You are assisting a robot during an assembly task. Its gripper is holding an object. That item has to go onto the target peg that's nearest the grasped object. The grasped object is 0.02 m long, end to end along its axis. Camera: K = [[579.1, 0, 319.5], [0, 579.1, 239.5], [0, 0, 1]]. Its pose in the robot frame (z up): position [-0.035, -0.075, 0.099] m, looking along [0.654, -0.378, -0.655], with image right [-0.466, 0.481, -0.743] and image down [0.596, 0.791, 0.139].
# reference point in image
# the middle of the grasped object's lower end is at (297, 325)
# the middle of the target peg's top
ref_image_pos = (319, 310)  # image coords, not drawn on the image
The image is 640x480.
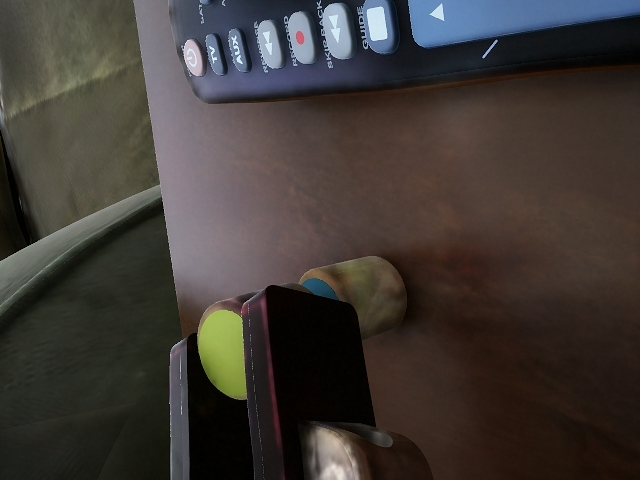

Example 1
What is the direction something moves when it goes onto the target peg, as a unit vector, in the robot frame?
[0.00, 0.00, -1.00]
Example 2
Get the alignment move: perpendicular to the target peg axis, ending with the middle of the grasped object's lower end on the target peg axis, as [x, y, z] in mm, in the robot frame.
[-0.8, -1.5, 0.0]
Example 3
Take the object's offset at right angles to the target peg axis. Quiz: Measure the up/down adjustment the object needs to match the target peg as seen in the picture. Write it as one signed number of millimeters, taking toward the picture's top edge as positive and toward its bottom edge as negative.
+2 mm
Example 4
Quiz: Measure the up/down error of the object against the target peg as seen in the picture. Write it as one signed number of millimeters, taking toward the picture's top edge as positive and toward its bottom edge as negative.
-2 mm
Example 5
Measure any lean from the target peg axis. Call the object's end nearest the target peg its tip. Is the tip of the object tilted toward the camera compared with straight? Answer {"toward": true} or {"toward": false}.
{"toward": false}
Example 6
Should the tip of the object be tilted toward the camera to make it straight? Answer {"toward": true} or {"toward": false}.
{"toward": true}
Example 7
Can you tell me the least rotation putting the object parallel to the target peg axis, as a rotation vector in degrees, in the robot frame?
[6, 8, 0]
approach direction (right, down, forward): [0.74, -0.14, 0.66]
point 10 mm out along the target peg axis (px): (282, 321)
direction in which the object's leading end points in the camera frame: [0.62, -0.13, 0.77]
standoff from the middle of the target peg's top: 7 mm
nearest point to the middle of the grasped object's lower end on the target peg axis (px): (295, 317)
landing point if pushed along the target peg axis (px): (320, 318)
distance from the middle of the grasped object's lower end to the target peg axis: 2 mm
